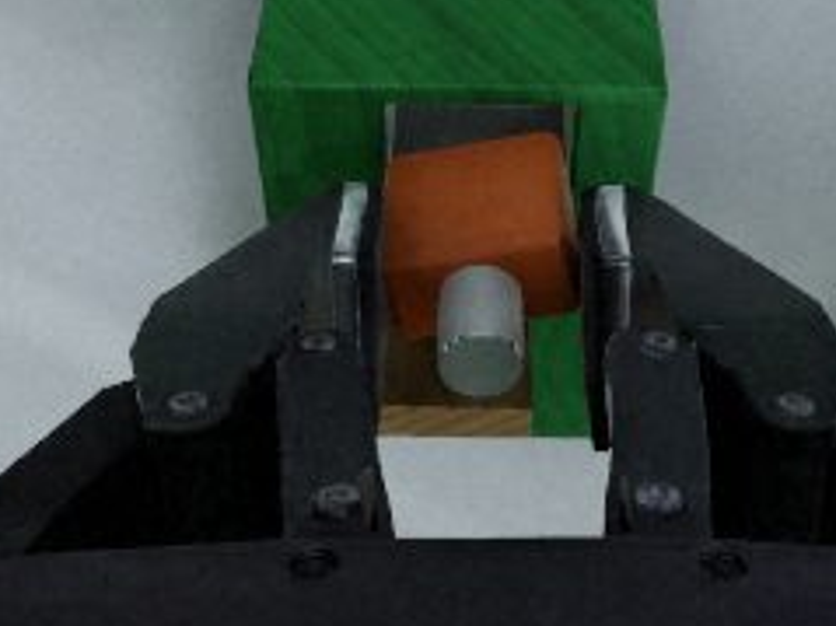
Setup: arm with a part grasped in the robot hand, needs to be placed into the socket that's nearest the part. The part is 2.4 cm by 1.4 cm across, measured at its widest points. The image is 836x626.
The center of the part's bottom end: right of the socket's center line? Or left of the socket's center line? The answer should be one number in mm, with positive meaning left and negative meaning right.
-0.1

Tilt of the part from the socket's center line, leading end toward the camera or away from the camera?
Away

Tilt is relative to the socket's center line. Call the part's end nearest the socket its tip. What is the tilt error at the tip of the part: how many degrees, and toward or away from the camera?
12° away from the camera

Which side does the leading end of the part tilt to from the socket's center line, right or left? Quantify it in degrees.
Left, 1°

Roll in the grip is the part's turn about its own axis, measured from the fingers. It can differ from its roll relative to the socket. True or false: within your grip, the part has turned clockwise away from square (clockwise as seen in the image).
False

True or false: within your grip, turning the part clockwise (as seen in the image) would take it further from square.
False

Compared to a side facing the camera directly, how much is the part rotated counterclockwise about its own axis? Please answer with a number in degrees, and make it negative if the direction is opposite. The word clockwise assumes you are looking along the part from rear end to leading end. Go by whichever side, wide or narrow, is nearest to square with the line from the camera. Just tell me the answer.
11

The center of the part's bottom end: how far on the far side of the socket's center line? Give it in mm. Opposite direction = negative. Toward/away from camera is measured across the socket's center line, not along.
0.7

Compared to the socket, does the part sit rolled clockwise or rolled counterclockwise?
Counterclockwise

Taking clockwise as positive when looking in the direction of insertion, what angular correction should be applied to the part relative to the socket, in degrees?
12°
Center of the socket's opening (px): (479, 148)
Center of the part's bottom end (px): (479, 176)
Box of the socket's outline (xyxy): [381, 105, 578, 189]
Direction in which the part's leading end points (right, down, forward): [0.00, -0.50, 0.87]
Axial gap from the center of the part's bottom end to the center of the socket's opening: 4.5 mm
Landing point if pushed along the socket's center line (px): (479, 152)
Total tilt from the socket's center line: 12°
